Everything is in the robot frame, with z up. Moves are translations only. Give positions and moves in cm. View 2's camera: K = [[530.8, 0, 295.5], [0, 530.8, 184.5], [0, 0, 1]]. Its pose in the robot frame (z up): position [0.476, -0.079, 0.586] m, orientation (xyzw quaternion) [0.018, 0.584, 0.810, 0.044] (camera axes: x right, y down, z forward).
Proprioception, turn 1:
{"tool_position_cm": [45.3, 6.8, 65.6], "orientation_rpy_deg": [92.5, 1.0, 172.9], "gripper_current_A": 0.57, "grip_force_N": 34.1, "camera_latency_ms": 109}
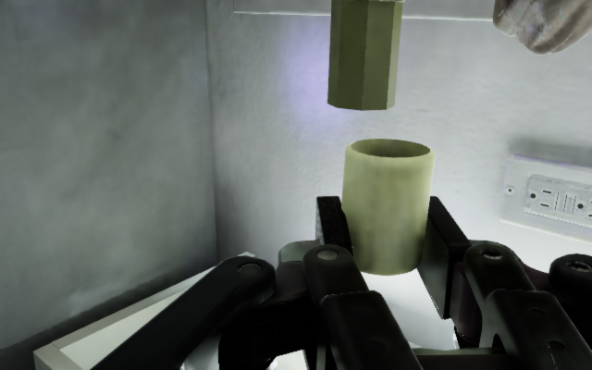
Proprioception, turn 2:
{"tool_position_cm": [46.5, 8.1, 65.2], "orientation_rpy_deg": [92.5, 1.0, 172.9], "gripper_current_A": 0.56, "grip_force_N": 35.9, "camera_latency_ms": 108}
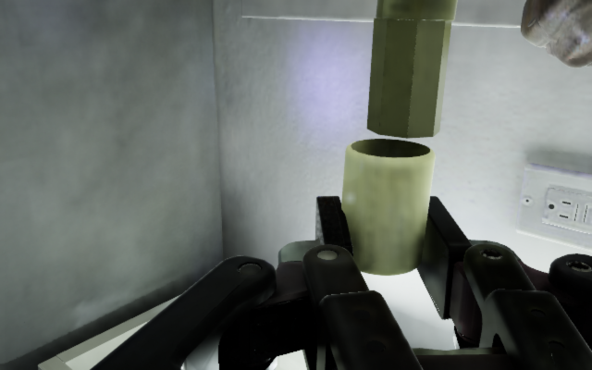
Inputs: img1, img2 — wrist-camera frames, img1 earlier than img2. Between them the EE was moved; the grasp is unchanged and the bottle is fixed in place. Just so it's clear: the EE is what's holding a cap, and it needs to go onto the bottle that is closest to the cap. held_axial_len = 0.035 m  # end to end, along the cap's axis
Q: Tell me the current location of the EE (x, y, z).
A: [46.5, 8.1, 65.2]
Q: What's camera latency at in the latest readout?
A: 108 ms
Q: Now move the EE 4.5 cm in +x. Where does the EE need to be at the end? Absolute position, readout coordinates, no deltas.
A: [51.0, 8.1, 65.2]
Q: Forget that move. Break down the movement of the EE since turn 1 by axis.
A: [1.2, 1.3, -0.4]
